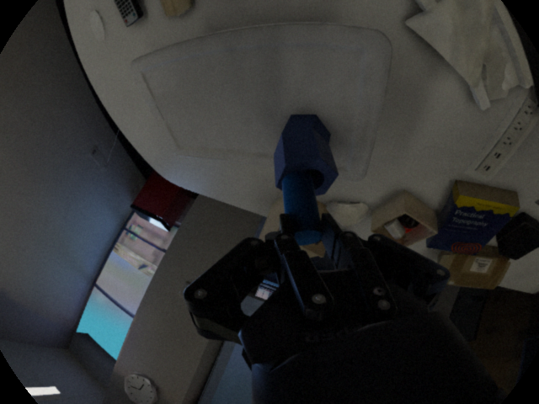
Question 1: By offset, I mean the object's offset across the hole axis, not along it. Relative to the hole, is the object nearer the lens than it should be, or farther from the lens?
Nearer

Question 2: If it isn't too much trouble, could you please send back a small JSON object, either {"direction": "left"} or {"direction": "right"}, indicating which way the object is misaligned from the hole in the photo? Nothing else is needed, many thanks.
{"direction": "left"}
